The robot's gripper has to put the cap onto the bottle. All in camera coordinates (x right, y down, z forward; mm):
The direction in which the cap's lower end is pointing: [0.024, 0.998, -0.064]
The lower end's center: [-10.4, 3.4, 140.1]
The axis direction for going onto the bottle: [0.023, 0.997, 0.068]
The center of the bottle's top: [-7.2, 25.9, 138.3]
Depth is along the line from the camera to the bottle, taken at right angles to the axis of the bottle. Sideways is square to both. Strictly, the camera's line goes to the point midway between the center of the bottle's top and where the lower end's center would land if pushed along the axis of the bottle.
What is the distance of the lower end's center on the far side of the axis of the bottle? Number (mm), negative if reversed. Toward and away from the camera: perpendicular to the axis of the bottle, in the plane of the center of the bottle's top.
+3.5
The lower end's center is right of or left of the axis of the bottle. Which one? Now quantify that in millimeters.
2.4 mm left
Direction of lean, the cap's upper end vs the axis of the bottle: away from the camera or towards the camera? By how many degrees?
8° away
